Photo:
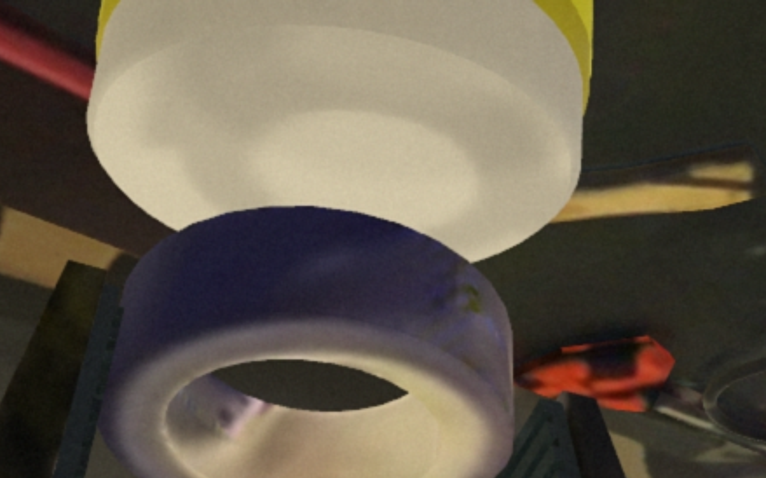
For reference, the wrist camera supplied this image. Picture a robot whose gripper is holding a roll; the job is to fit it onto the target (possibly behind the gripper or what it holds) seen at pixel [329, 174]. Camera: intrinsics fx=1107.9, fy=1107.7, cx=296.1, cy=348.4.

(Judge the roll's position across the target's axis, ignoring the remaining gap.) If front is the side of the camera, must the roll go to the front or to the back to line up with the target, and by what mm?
To the back, 6.2 mm.
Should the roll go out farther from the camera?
Yes
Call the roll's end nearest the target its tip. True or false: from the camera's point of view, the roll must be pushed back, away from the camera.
True
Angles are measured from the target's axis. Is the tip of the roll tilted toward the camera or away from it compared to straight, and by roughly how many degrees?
Away from the camera, 15.2°
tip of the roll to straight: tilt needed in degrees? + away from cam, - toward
-15.2°
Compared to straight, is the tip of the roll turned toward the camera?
No
